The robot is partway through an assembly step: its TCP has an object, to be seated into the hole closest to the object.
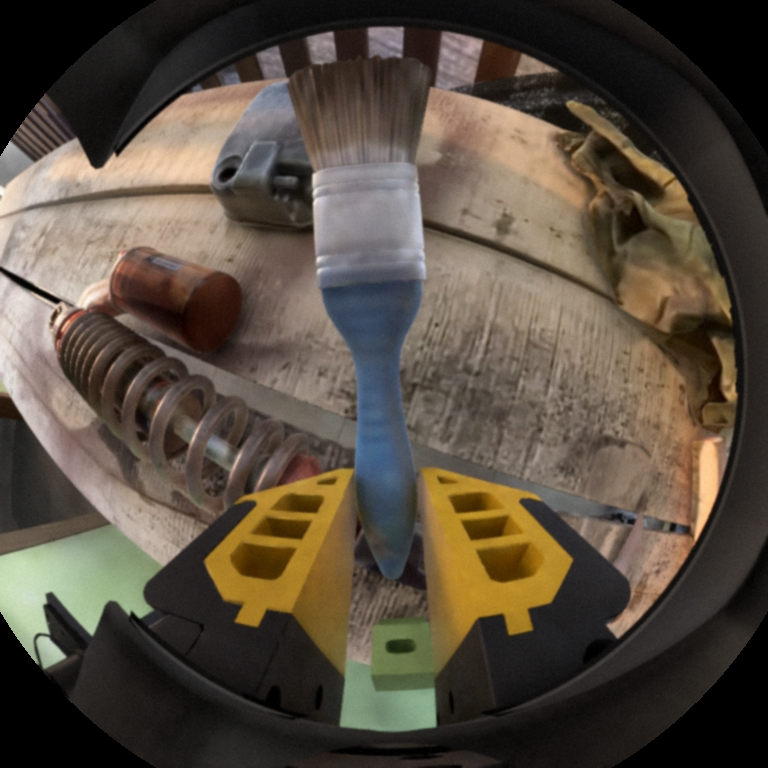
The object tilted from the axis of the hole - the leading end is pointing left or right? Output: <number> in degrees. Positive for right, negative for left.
-1
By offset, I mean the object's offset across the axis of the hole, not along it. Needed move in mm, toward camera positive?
8.0 mm
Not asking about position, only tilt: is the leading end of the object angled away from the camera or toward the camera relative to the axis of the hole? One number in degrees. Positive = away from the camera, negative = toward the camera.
3
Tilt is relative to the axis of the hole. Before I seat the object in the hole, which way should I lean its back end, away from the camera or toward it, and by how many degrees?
Away from the camera, by 3 degrees.
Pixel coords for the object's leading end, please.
(392, 577)
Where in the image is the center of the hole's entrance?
(400, 646)
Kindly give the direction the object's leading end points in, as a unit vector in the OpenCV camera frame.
[0.06, 0.97, 0.24]
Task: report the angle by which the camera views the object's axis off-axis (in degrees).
40
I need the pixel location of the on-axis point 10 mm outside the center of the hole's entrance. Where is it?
(399, 635)
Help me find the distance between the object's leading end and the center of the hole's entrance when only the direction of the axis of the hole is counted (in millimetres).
41.7
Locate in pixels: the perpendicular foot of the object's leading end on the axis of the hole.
(395, 592)
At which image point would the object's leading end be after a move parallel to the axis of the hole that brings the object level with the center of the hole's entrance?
(398, 632)
